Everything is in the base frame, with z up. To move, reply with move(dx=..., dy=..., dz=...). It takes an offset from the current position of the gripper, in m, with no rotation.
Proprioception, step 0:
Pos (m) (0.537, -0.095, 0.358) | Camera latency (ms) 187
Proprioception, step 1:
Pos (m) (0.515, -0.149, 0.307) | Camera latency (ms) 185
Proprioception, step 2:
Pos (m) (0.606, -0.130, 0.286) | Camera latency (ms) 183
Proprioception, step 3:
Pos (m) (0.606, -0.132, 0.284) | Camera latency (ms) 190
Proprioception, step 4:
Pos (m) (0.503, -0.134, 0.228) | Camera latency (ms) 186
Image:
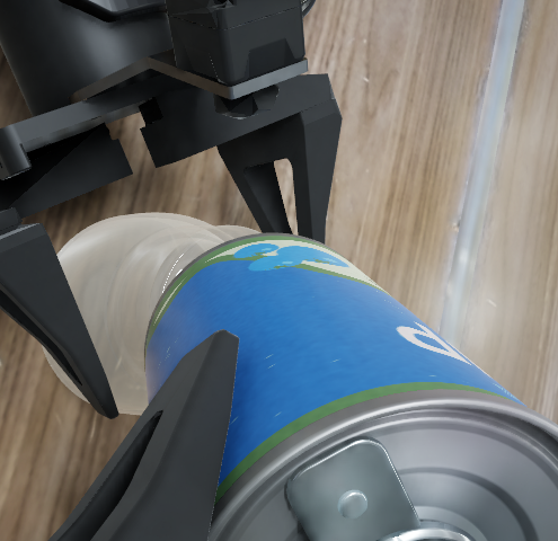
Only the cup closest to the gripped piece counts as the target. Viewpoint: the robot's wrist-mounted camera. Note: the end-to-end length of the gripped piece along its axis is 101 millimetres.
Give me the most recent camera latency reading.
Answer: 186 ms
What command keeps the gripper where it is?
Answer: move(dx=0.000, dy=0.000, dz=0.000)
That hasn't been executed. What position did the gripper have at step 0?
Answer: (0.537, -0.095, 0.358)
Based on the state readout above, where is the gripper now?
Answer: (0.503, -0.134, 0.228)
